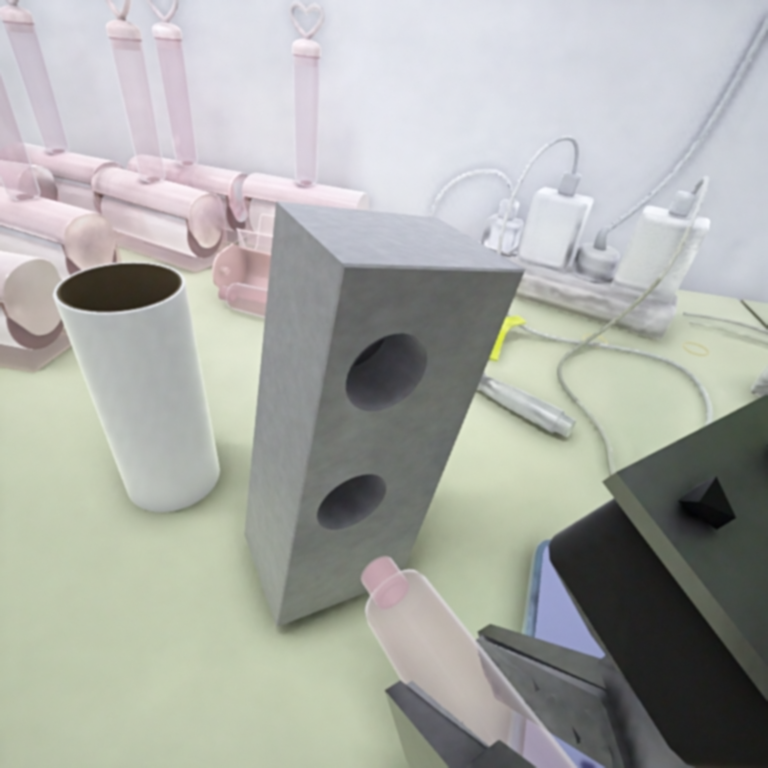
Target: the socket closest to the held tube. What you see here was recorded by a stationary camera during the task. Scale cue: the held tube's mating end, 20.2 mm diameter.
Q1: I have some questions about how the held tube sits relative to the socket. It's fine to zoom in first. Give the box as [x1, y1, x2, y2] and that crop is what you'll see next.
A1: [160, 308, 620, 768]
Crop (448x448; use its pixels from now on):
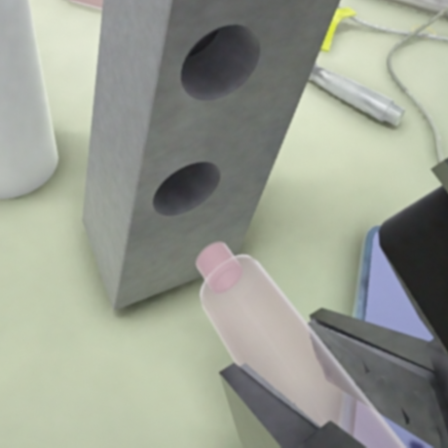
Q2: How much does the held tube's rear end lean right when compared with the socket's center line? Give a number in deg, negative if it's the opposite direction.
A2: 5
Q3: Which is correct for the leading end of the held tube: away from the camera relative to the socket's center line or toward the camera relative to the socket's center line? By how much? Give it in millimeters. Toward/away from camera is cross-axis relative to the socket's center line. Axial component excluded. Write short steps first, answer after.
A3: Leading end at (211, 255), socket at (187, 189)
Gap along the axis ≈ 17.3 mm
Pushed straight in, it lands at (186, 212)
Its miss has a component of 18.5 px away from the camera
Scale that way ≈ 1.65 px/mm
Offset = 18.5 / 1.65 = 11.2 mm
Final answer: Away, 11.2 mm
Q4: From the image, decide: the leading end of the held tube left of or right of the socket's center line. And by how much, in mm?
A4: Left, 3.8 mm
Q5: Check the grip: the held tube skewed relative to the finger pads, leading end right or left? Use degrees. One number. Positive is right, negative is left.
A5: 0
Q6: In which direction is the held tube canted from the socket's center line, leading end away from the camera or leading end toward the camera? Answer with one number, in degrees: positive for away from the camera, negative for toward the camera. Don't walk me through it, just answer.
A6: 7
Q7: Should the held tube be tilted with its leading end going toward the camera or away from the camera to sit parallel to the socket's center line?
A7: Toward
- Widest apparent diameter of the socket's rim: 76 px
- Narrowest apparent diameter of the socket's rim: 41 px
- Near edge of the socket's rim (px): (177, 170)
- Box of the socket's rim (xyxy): [152, 161, 220, 215]
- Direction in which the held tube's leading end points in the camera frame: [-0.51, -0.44, 0.74]
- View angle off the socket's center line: 57°
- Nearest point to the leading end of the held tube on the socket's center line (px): (213, 233)
